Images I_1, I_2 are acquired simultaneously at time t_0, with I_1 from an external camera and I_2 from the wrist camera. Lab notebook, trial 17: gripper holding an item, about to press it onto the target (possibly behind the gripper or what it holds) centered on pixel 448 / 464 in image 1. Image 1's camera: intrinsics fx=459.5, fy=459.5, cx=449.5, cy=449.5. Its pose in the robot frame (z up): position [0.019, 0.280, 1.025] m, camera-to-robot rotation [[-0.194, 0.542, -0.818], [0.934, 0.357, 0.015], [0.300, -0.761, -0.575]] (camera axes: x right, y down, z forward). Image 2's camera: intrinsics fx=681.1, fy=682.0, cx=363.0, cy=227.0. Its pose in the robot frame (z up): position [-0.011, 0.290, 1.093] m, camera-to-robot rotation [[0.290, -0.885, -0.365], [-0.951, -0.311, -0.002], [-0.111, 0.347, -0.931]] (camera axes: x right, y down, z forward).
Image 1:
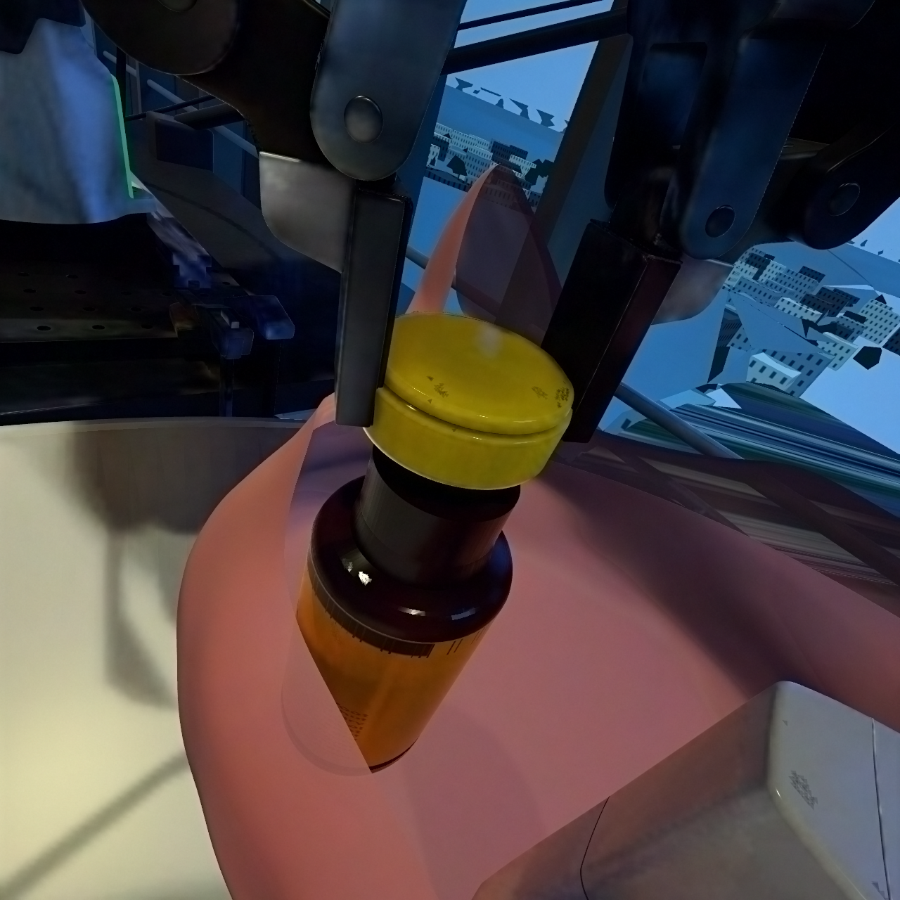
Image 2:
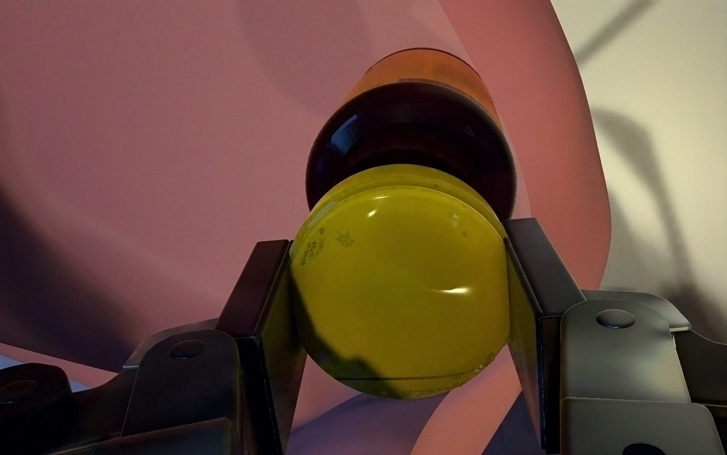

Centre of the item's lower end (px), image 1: (456, 420)
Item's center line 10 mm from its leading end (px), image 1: (469, 378)
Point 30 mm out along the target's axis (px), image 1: (501, 331)
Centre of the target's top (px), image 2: (403, 228)
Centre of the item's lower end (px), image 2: (401, 268)
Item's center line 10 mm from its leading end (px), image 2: (401, 290)
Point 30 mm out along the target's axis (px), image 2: (391, 296)
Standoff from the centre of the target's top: 7.6 mm
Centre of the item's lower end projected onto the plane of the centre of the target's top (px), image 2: (403, 252)
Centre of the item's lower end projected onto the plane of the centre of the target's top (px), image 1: (445, 448)

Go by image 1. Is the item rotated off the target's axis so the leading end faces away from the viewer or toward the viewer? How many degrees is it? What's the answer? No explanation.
Away, 1.9°

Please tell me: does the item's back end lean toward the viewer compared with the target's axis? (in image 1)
Yes

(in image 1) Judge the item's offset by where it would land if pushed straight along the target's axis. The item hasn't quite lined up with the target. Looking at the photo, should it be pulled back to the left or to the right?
It should be pulled back to the right.

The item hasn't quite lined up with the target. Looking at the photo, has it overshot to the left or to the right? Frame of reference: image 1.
It has overshot to the left.

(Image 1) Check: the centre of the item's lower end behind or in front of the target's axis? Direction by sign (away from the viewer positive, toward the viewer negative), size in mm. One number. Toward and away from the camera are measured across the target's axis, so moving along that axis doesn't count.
+4.8

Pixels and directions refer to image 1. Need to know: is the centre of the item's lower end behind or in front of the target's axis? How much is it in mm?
Behind, 4.8 mm

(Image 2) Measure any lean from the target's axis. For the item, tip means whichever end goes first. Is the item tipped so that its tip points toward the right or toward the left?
Its tip points toward the left.

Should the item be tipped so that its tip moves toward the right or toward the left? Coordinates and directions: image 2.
Its tip should move toward the right.
